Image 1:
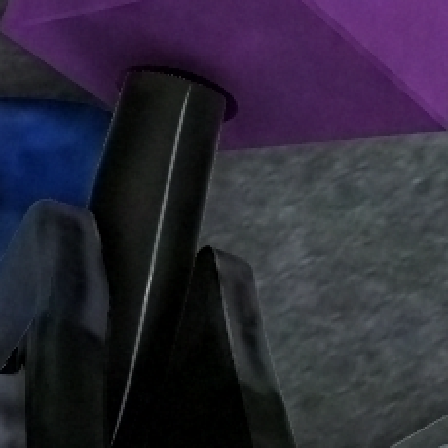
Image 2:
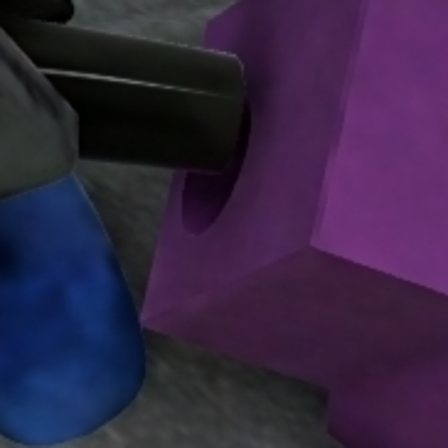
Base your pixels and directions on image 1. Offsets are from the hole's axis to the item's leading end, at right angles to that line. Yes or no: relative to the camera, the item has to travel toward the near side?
No

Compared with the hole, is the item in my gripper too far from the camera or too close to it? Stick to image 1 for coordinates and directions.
It's too close to the camera.

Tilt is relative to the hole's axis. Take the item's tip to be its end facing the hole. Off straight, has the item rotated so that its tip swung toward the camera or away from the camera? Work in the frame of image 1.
Toward the camera

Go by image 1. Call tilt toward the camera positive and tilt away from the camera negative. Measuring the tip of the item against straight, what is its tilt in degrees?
+13°
